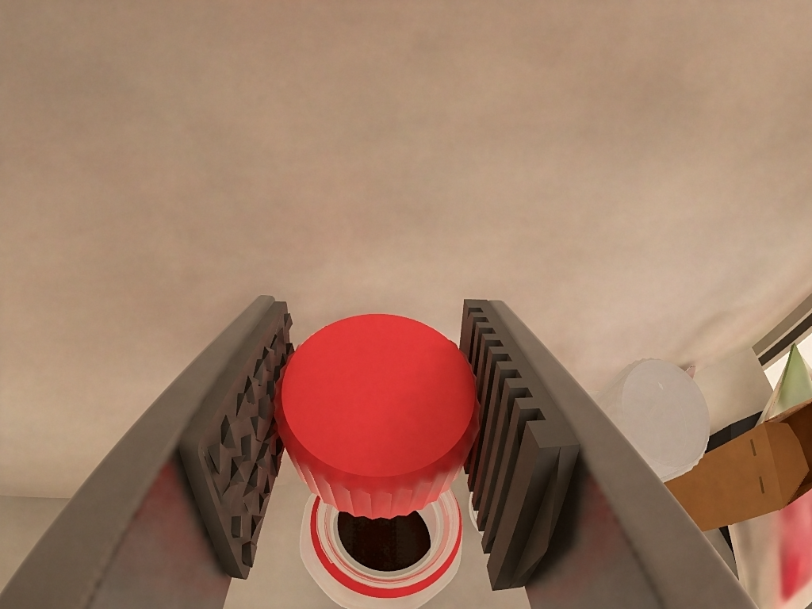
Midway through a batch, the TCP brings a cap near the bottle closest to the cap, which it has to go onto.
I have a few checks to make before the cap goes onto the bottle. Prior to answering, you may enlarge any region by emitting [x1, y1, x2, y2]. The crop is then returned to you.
[100, 119, 590, 609]
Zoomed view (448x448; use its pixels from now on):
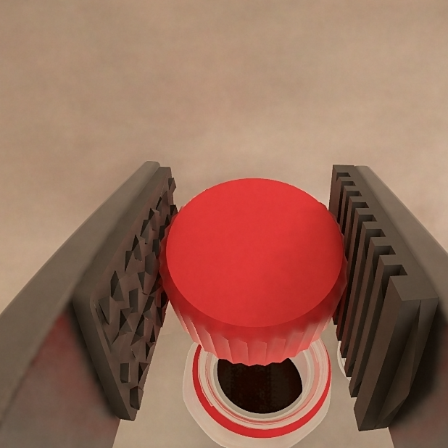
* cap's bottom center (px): (254, 290)
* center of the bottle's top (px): (264, 366)
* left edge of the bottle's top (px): (198, 362)
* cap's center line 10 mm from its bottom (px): (254, 263)
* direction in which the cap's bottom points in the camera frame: [-0.06, 0.70, 0.71]
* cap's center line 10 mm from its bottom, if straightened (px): (255, 272)
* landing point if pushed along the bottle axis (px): (254, 299)
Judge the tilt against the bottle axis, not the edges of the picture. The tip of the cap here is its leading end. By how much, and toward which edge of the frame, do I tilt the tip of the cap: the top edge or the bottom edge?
9° toward the top edge
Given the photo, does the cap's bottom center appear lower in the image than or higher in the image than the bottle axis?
higher
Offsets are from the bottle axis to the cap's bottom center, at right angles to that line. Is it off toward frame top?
Yes
